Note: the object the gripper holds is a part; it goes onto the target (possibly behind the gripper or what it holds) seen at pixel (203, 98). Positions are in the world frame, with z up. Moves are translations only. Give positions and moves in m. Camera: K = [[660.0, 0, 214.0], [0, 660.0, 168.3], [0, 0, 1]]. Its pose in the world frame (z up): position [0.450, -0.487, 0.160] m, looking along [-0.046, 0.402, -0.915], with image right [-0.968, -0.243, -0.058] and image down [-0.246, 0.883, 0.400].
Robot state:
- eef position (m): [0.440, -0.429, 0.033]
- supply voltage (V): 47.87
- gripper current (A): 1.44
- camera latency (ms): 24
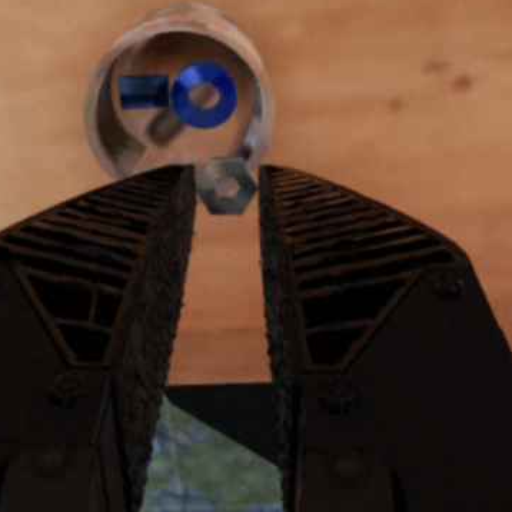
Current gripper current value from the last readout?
1.44 A
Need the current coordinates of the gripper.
[0.440, -0.429, 0.033]
